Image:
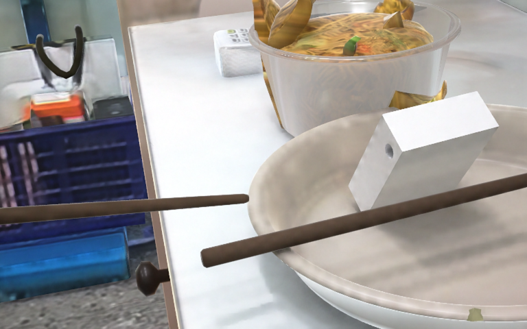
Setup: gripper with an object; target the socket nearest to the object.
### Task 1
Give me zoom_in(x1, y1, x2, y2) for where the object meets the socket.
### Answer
zoom_in(170, 59, 440, 329)
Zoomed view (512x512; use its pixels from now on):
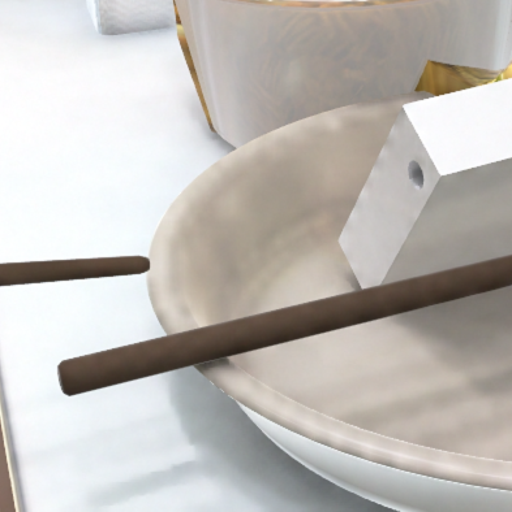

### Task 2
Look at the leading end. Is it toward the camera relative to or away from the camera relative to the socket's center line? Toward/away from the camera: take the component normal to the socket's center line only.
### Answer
Away

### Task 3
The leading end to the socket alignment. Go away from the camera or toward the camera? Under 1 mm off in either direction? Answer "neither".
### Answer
Toward

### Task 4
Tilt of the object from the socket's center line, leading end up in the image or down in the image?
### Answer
Down

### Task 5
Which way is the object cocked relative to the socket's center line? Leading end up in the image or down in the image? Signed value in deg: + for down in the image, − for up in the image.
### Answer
10

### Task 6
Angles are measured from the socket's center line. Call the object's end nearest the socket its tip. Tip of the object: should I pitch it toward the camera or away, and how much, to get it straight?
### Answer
Toward, 6°

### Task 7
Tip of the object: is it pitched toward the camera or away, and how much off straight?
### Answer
Away, 6°
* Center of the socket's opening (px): [415, 174]
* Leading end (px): [147, 264]
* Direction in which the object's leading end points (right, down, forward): [0.91, -0.05, 0.41]
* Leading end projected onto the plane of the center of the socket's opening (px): [415, 192]
